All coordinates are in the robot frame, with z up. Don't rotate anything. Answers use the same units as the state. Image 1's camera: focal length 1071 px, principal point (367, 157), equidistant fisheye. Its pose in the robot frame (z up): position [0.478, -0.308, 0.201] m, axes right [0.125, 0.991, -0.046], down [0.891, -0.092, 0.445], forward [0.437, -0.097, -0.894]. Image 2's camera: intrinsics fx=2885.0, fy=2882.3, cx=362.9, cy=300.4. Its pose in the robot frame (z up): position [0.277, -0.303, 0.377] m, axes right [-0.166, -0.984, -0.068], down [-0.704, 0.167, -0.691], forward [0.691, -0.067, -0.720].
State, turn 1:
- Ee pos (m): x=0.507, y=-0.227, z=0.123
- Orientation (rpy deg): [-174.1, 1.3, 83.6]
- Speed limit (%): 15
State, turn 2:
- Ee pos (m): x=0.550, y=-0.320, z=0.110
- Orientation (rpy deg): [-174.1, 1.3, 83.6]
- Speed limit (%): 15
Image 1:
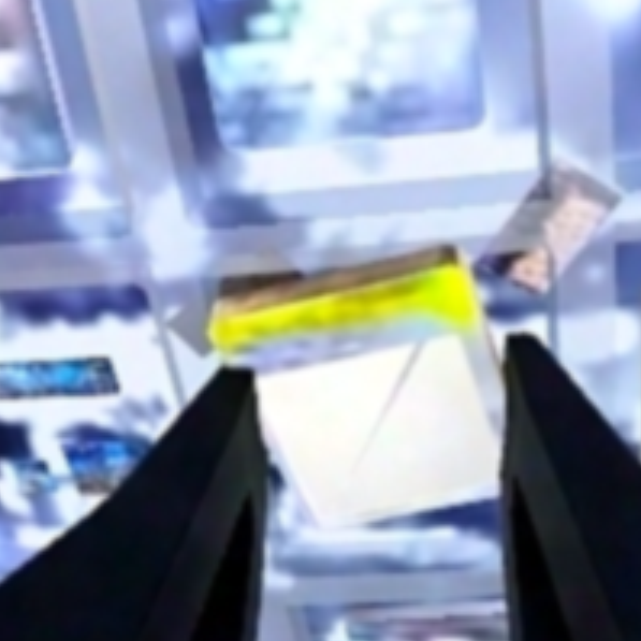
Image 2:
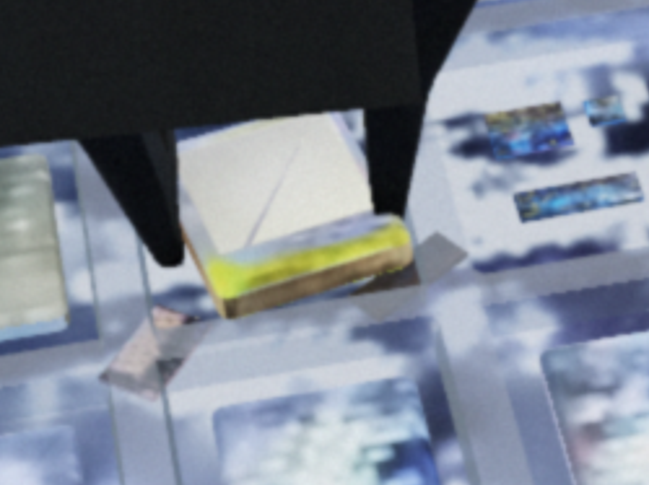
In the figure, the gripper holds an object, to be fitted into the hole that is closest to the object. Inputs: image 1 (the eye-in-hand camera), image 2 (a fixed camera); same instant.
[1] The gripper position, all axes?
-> x=0.550, y=-0.320, z=0.110
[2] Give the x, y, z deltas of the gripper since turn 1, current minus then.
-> x=0.043, y=-0.093, z=-0.013
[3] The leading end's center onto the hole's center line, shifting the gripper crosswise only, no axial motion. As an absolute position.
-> x=0.559, y=-0.319, z=0.110
